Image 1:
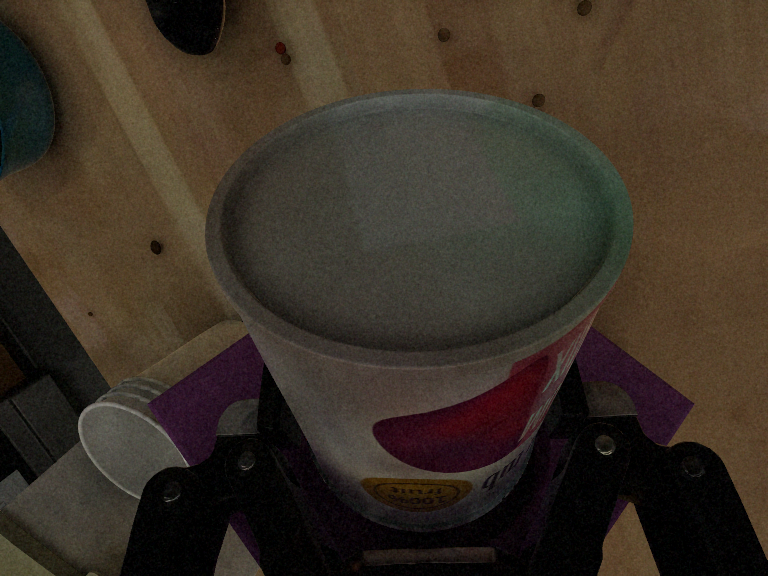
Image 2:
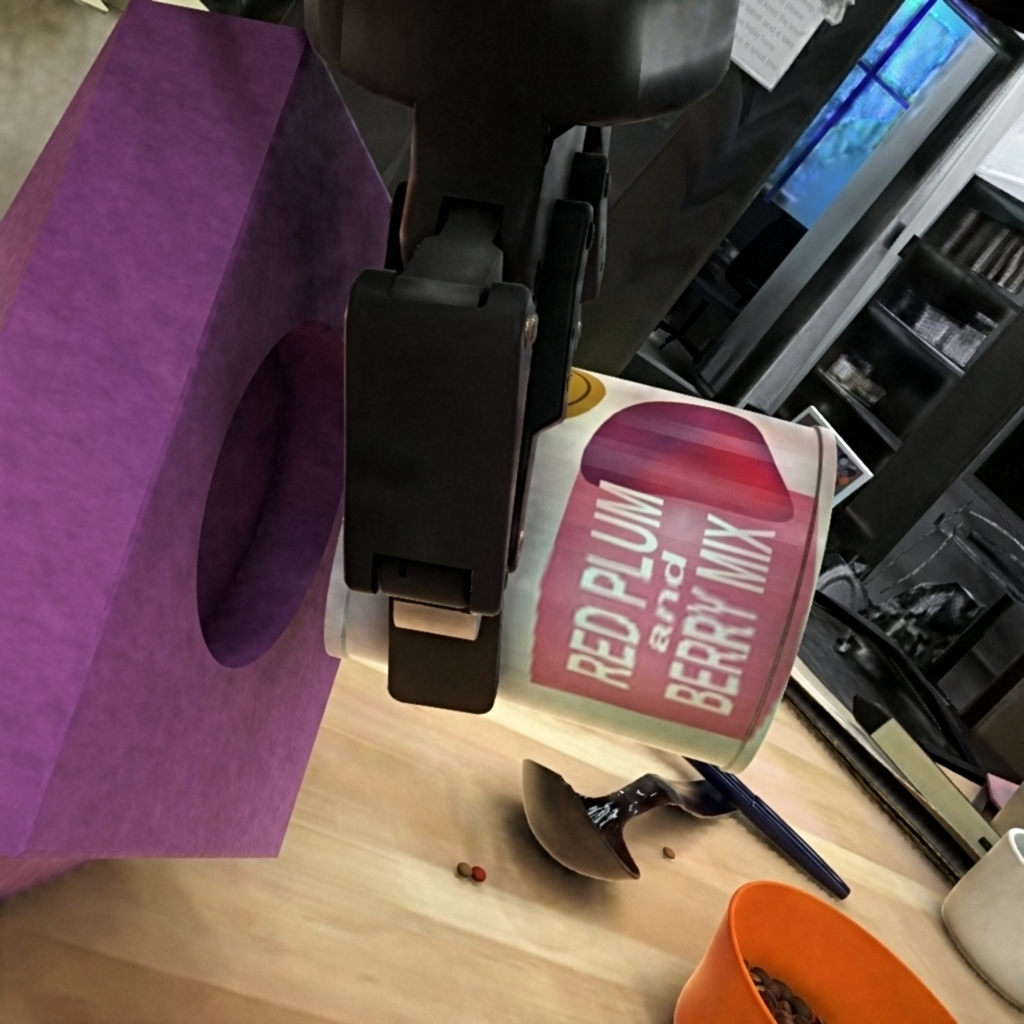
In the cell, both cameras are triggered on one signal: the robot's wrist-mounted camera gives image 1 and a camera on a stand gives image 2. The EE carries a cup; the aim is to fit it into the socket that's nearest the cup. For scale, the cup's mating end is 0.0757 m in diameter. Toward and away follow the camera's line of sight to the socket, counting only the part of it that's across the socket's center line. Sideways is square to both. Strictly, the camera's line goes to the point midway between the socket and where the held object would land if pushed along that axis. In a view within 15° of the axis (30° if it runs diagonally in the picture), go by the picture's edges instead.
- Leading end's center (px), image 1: (417, 408)
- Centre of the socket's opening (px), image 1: (445, 427)
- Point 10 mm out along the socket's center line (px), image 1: (450, 418)
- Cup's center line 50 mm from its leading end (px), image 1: (416, 321)
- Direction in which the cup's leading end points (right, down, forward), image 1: [0.07, 0.64, 0.76]
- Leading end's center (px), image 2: (376, 488)
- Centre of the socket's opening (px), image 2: (282, 495)
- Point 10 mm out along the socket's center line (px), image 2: (325, 506)
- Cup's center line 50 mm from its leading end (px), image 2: (596, 548)
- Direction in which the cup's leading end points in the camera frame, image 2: [-0.96, -0.26, 0.05]
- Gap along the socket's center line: 16.9 mm
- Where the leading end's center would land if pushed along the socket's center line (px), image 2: (306, 470)
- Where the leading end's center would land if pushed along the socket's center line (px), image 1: (412, 425)
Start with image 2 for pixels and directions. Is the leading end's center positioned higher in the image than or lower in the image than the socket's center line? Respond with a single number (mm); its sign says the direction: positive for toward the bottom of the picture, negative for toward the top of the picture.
-6.6
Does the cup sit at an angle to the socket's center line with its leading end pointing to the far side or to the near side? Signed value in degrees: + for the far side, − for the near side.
-9
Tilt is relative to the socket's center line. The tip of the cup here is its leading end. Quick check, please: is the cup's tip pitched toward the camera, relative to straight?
Yes
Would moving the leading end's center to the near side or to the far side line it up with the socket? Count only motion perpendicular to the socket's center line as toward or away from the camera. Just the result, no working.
Near side
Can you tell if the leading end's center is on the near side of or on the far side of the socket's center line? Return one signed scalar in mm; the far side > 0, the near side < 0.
10.2
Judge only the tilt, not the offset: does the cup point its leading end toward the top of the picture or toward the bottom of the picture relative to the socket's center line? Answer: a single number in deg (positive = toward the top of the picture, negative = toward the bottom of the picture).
1
